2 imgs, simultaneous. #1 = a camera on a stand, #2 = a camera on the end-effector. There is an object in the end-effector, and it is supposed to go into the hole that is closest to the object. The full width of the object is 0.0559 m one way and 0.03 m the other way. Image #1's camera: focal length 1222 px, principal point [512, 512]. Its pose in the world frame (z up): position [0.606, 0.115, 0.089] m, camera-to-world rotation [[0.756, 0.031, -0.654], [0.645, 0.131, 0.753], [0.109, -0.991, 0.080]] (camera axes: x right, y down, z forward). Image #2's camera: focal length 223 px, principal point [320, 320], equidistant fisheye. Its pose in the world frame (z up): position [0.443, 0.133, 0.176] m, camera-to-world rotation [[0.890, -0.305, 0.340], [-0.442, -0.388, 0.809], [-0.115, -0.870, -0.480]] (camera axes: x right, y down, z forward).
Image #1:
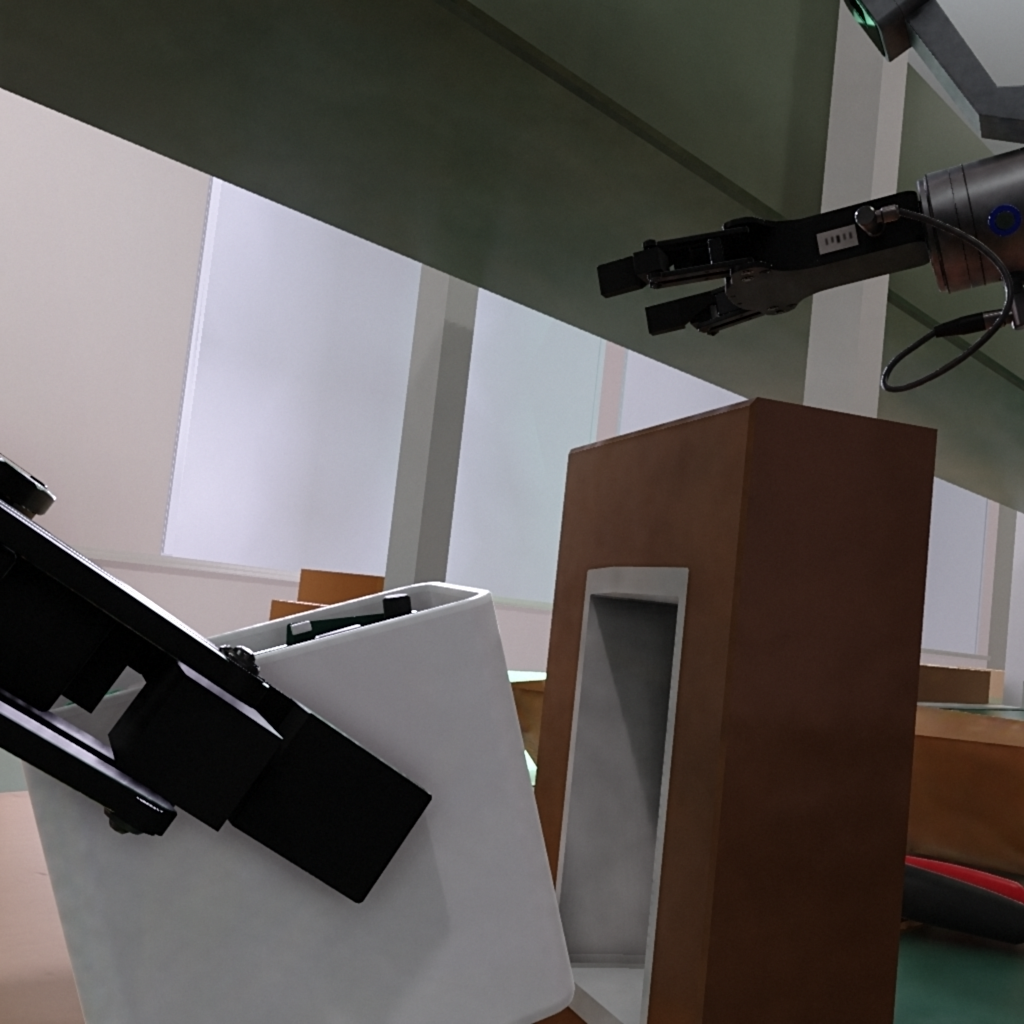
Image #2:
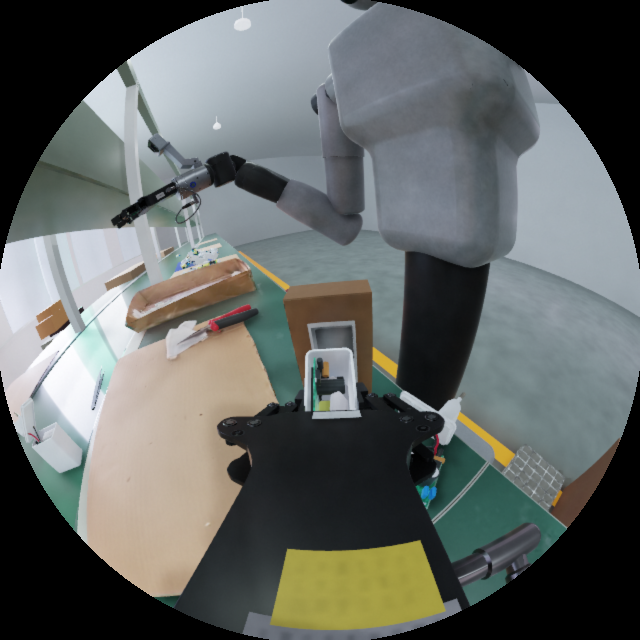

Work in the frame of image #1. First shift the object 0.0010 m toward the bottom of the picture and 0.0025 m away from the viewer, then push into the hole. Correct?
Not yet. That move goes the wrong way. Swing the object's rear end 20° toward the top of the picture, pivoting on its leading end. Turn it 3° anticlockwise, as seen from its rear end. Shift the object 0.0010 m toward the bottom of the picture and 0.0025 m toward the viewer. Then slide it straight in.
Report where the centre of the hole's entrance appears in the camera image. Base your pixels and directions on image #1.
[611, 791]
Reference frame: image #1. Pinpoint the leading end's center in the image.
[504, 777]
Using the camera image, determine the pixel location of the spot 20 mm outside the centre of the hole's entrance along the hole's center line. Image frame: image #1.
[477, 783]
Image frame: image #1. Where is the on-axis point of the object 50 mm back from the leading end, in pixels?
[141, 896]
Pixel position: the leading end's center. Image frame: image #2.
[330, 368]
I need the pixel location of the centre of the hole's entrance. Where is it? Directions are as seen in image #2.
[334, 356]
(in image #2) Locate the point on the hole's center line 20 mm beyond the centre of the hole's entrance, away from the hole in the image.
[334, 373]
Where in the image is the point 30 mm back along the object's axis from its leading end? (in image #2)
[332, 406]
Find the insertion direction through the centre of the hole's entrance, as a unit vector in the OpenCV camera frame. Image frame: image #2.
[0.08, -0.49, 0.87]
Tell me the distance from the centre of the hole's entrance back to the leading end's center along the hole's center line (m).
0.0153 m
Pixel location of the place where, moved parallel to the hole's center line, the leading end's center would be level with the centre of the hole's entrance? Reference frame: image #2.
[331, 356]
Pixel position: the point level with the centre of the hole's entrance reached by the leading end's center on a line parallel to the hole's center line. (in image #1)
[605, 784]
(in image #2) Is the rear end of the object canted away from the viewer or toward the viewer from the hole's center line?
Away
